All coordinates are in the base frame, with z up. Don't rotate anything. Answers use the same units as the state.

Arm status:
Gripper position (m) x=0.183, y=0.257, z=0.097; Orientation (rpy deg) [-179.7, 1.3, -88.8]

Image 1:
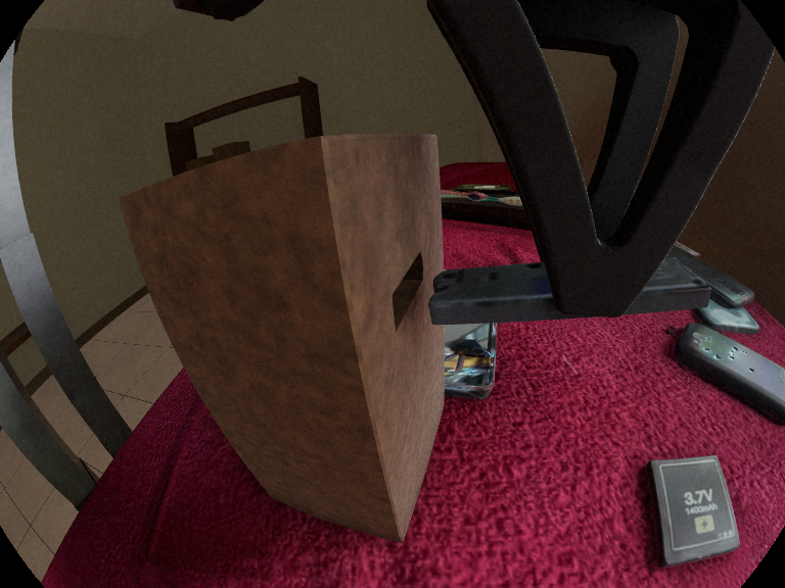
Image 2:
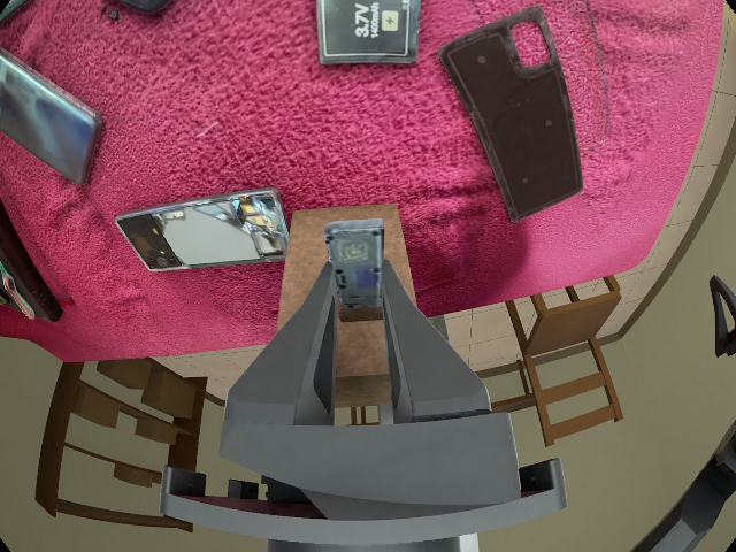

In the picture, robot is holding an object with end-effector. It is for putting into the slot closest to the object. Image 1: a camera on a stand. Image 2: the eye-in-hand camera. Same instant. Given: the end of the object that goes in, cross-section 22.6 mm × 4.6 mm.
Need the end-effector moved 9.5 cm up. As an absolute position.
x=0.183, y=0.257, z=0.192
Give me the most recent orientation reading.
[-179.7, 1.3, -88.8]
